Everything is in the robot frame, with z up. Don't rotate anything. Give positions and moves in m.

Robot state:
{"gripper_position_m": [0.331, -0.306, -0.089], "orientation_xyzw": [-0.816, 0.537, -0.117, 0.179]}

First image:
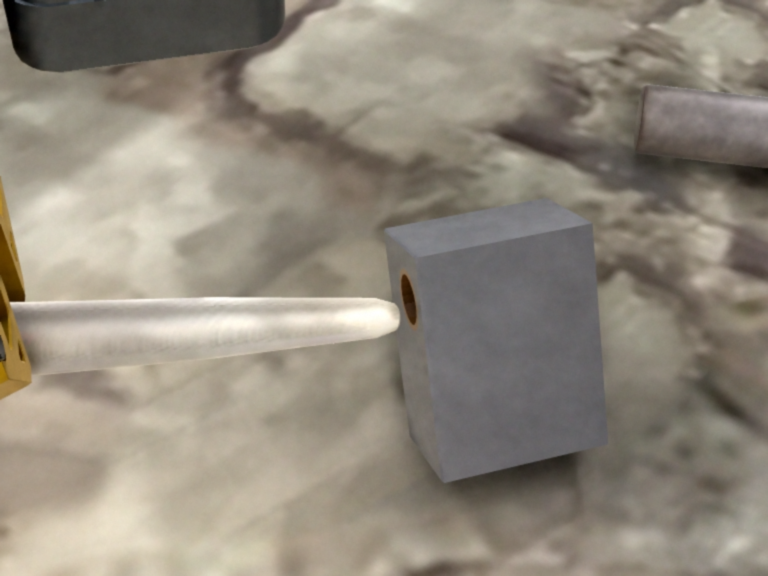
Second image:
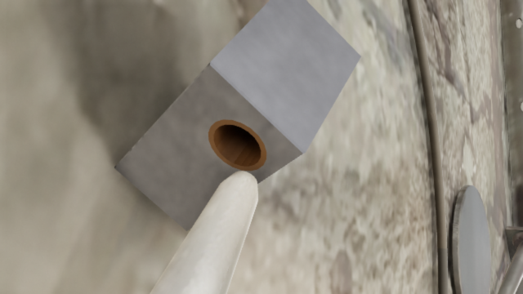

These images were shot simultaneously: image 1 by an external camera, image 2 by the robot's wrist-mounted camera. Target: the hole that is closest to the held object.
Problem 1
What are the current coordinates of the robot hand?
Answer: [0.331, -0.306, -0.089]

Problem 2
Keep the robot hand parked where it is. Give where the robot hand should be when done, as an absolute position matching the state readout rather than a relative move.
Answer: [0.331, -0.306, -0.089]
